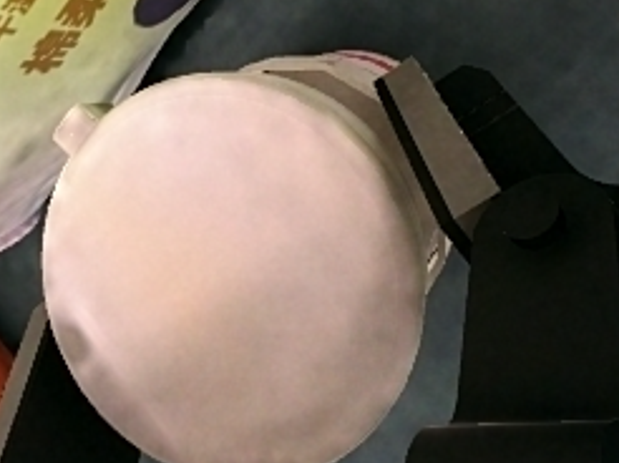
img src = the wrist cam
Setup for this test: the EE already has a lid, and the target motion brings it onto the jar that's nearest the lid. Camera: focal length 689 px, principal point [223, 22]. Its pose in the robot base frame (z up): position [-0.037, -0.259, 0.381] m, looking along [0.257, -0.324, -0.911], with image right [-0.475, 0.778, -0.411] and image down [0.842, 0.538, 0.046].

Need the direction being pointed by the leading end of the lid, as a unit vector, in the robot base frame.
[0.15, -0.04, -0.99]
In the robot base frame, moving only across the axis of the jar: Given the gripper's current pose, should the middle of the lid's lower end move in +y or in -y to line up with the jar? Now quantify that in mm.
+y, 0.8 mm
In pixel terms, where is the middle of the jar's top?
[293, 206]
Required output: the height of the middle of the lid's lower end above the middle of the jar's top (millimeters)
18.4 mm
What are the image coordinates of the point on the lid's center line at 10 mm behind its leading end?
[222, 268]
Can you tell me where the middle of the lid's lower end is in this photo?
[243, 249]
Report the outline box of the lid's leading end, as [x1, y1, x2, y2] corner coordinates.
[85, 71, 427, 433]
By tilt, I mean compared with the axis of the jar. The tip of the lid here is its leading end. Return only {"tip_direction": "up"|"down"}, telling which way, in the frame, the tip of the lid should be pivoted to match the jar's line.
{"tip_direction": "up"}
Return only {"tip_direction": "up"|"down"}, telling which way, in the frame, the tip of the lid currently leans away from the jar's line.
{"tip_direction": "down"}
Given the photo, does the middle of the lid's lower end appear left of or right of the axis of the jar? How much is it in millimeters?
left, 1.6 mm
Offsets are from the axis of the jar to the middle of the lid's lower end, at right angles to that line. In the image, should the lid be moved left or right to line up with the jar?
Right
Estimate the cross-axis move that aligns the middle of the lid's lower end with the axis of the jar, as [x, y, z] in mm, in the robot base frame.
[-1.9, 0.8, 0.0]
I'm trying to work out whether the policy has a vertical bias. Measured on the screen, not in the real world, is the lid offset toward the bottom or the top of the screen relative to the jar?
Bottom
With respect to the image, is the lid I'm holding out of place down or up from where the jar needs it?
down
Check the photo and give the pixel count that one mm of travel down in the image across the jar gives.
5.7
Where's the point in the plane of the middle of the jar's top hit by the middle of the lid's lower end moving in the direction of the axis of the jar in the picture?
[284, 212]
